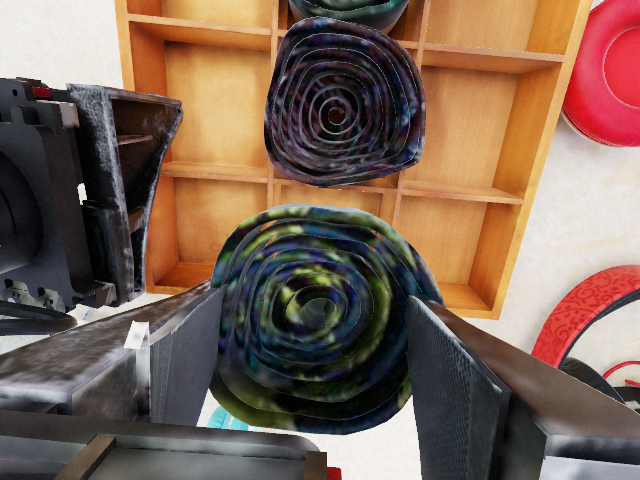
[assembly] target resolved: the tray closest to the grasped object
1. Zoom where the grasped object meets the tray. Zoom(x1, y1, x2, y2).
zoom(170, 90, 560, 480)
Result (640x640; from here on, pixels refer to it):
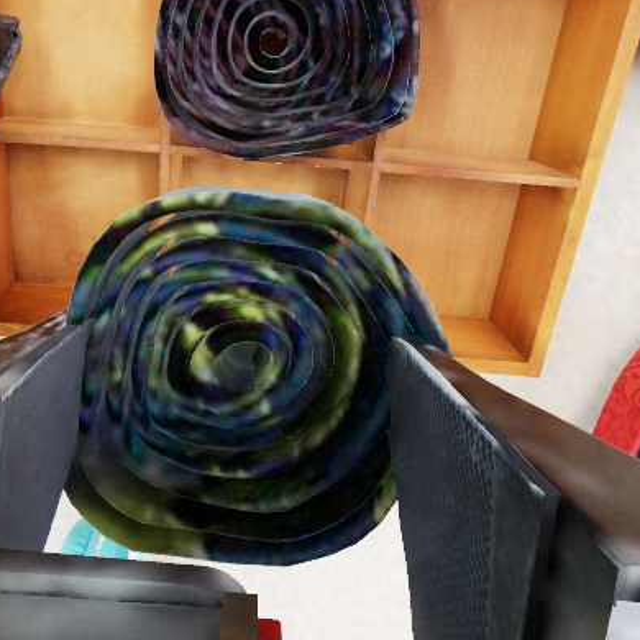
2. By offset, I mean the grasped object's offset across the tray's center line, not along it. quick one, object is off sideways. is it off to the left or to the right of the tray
to the left
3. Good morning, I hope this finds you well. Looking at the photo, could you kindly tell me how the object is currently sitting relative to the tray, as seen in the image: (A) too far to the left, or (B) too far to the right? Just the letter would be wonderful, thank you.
A
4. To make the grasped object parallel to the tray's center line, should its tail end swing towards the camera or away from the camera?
away
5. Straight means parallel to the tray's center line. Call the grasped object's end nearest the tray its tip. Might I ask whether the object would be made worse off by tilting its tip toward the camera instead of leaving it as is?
No
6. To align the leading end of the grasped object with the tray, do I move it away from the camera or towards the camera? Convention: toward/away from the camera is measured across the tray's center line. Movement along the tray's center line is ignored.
away
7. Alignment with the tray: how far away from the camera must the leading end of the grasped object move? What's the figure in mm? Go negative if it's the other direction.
3
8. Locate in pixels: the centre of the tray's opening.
[262, 257]
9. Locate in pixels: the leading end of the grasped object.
[245, 311]
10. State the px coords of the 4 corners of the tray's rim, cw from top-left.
[169, 153], [372, 169], [344, 349], [163, 336]
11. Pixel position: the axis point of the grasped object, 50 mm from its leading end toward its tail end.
[243, 367]
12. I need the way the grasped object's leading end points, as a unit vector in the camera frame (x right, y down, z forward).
[0.01, -0.14, 0.99]
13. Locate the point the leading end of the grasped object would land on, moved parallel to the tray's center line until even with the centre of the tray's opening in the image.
[246, 252]
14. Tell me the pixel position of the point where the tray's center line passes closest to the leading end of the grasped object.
[265, 318]
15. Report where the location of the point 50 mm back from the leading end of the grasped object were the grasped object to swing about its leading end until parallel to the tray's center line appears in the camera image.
[244, 404]
